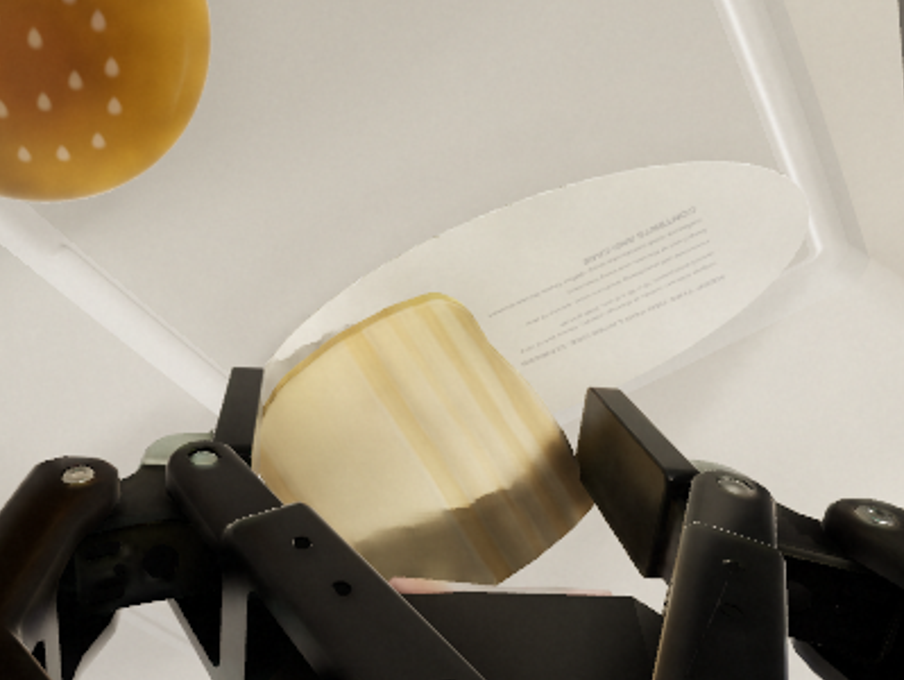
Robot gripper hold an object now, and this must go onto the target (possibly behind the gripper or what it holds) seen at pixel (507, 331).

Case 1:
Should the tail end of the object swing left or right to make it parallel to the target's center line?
left

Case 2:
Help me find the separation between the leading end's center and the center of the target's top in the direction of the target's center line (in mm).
28.3 mm

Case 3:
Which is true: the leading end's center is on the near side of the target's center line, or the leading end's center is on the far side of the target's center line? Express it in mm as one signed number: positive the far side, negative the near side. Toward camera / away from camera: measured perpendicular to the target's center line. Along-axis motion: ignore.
3.9

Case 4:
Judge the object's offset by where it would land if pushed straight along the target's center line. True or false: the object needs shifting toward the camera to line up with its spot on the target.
True

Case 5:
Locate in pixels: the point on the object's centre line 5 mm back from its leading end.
[417, 463]

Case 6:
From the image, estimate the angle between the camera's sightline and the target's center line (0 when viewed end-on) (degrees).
43°

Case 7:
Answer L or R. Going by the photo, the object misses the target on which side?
L

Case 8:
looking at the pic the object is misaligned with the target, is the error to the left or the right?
to the left

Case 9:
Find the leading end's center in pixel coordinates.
[413, 454]

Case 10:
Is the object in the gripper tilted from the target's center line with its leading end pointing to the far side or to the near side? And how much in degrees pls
far side, 25°

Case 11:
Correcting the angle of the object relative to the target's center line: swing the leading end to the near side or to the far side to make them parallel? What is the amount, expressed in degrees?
near side, 25°

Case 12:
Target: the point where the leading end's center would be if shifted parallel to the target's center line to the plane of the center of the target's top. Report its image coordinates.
[398, 369]

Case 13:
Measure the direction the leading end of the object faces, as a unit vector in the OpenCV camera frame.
[-0.01, -0.17, 0.99]
